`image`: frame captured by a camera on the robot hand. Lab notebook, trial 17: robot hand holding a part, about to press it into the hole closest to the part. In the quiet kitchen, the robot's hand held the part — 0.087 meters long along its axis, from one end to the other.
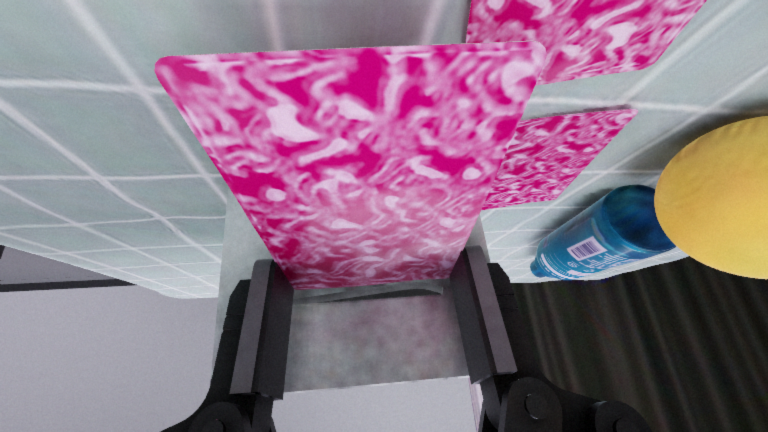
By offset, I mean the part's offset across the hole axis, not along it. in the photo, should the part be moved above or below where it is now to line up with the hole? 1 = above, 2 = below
2

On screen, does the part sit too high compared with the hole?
Yes

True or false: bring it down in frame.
True

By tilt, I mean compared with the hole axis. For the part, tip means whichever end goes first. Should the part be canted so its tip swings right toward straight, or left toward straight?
Right

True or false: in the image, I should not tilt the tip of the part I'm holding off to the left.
True

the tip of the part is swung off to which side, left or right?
left

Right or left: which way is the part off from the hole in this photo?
It's off to the right.

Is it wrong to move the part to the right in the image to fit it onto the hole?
Yes

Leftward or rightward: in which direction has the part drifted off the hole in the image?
Rightward

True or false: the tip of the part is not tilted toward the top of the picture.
True

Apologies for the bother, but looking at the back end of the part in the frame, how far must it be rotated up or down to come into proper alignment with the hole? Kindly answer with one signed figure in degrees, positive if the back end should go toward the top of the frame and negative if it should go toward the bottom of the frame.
-13°

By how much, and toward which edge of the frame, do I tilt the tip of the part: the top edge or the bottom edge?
13° toward the top edge
